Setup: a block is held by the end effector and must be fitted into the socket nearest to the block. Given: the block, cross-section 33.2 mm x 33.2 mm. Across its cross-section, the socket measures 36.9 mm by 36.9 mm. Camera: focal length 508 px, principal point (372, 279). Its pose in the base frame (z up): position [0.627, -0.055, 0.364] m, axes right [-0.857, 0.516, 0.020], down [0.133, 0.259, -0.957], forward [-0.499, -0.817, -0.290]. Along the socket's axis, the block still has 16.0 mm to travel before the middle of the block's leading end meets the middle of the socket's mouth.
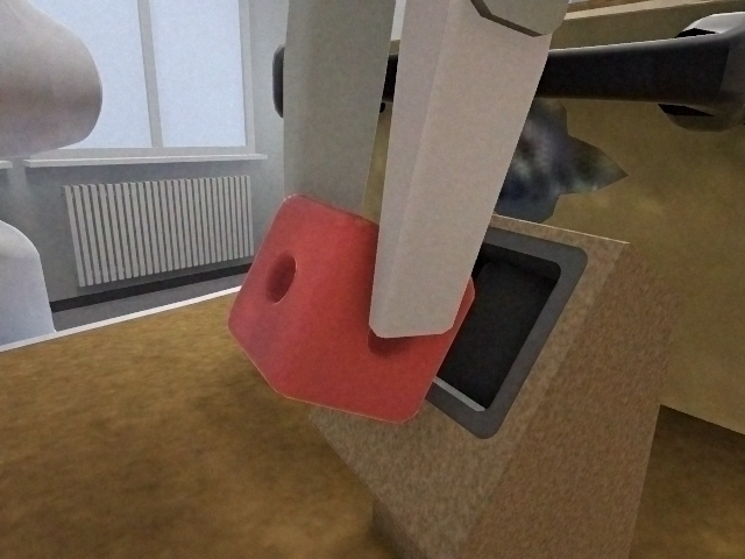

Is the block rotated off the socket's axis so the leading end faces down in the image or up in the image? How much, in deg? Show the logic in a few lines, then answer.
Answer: Leading end at (404, 328)
30 mm back along its center line: (293, 283)
If it were straight, that would be at (298, 271)
The difference has a component of 12.9 px down in the image
At about 5.26 px/mm, that's 12.9 / 5.26 = 2.5 mm
Its back end leans asin(2.5 / 30) = 5° that way, so its leading end points up in the image
Final answer: 5 deg up
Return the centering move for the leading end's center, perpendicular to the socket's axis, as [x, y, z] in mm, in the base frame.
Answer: [-5.7, -0.3, 8.7]
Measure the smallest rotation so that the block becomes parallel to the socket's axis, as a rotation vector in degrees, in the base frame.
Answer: [0, -5, -1]
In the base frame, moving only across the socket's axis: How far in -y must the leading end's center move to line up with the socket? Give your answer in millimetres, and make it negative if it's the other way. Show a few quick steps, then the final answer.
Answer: Move down in the image ≈ -10.4 mm, along [0.55, -0.03, -0.84]
Move away from the camera ≈ 0.6 mm, along [-0.02, -1.00, 0.02]
y: -10.4 × -0.03 + 0.6 × -1.0 = -0.3 mm
Final answer: 0.3
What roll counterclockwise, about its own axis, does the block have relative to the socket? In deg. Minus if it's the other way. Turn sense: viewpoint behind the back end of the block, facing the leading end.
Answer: -2
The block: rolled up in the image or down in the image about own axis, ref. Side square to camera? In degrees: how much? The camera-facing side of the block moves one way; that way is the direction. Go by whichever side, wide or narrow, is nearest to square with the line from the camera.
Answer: 7 deg down
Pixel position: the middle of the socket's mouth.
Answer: (467, 313)
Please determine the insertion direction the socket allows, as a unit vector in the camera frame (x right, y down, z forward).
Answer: [0.71, 0.41, 0.58]
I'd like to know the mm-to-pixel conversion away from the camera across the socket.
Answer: 3.0
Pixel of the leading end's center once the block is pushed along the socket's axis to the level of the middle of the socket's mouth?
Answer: (448, 351)
